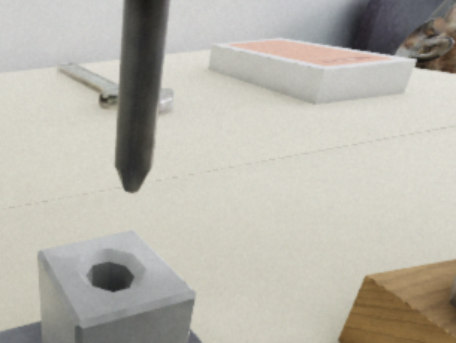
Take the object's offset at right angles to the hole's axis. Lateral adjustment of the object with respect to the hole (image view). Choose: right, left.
Left
